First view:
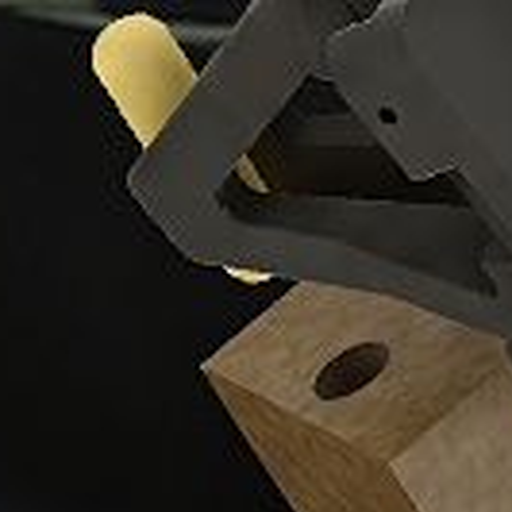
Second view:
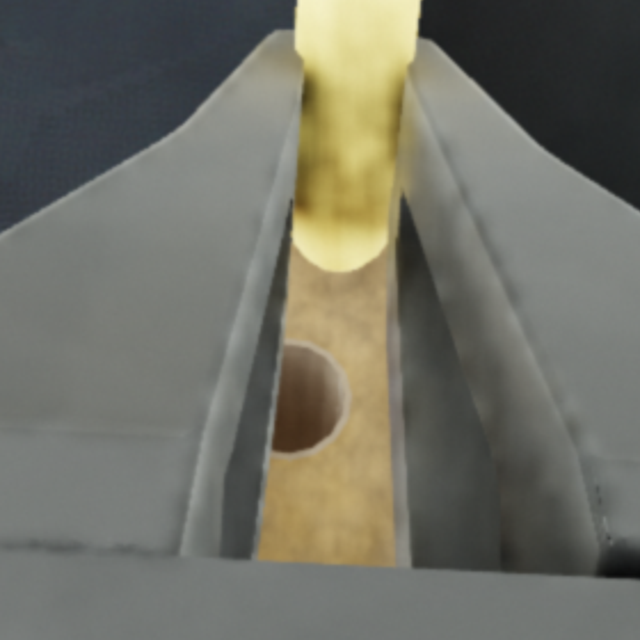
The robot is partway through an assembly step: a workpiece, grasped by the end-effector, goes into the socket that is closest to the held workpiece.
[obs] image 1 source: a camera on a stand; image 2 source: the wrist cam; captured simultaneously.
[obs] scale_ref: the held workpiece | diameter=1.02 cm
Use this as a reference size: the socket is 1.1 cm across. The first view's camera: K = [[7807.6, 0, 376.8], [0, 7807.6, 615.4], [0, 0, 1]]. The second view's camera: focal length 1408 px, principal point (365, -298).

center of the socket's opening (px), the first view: (351, 370)
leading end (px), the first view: (270, 268)
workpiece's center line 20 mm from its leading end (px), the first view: (193, 147)
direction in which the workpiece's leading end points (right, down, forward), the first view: [0.48, 0.73, 0.49]
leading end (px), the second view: (338, 244)
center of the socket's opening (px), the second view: (287, 396)
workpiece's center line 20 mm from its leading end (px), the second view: (350, 97)
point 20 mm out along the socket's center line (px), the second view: (292, 265)
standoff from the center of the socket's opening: 14.6 mm
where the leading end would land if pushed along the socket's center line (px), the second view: (331, 337)
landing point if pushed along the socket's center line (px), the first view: (325, 354)

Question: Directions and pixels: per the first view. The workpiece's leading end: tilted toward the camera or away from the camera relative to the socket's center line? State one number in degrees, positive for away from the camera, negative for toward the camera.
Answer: -1

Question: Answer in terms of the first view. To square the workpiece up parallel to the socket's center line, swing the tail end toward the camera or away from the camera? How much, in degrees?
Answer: 1° toward

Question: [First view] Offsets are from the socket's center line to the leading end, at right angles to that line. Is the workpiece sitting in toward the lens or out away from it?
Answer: out
